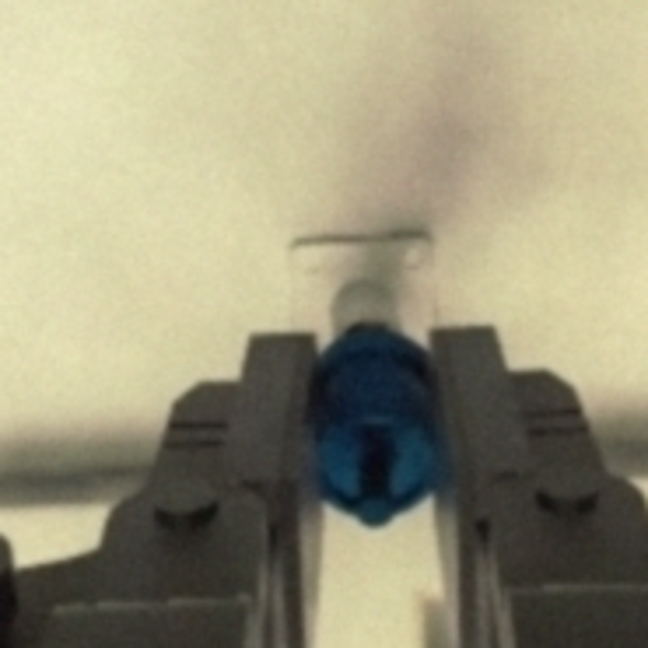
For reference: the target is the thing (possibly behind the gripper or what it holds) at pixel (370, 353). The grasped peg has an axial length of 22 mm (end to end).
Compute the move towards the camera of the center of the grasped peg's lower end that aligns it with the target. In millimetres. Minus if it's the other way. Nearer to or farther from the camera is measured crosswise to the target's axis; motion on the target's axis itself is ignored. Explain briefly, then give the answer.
Leading end at (375, 379), target at (370, 353)
Gap along the axis ≈ 3.1 mm
Pushed straight on, it lands at (374, 370)
Its miss has a component of 17.0 px farther from the camera
Scale that way ≈ 8.62 px/mm
Offset = 17.0 / 8.62 = 2.0 mm
Final answer: 2.0

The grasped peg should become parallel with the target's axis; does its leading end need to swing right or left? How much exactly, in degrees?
3° left

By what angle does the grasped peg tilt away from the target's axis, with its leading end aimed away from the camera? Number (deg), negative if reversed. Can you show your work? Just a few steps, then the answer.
If it were straight, the grasped peg would be seen about 20° from end-on
It's seen about 36° from end-on
Its rear end leans 36 - 20 = 16° farther from the camera, so its leading end points closer to the camera
Final answer: -16

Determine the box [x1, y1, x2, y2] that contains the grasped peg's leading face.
[310, 327, 439, 430]

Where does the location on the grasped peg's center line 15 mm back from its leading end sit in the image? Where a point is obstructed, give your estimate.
(376, 468)

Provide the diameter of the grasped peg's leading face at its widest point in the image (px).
129

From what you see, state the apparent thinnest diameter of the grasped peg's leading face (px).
104

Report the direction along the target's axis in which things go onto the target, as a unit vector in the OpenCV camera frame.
[-0.04, -0.19, 0.98]

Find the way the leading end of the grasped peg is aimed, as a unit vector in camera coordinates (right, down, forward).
[-0.02, -0.46, 0.89]

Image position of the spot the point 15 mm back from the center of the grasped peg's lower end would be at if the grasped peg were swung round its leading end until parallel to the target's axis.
(380, 431)

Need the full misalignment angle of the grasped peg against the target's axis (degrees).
16
